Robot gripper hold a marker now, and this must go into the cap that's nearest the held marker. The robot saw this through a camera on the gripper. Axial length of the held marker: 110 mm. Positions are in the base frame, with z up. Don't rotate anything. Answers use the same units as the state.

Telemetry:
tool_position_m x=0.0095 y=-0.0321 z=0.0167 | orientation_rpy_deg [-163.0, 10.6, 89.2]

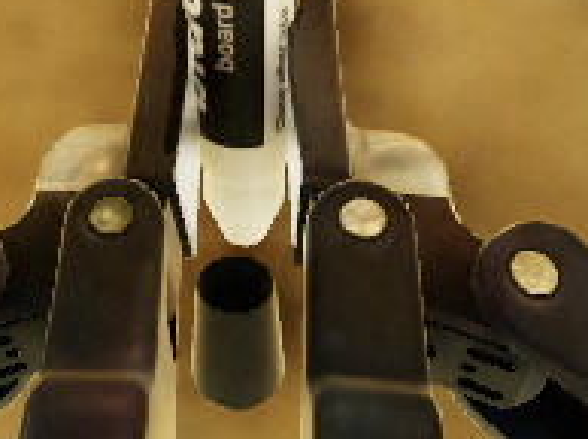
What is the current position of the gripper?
x=0.0095 y=-0.0321 z=0.0167
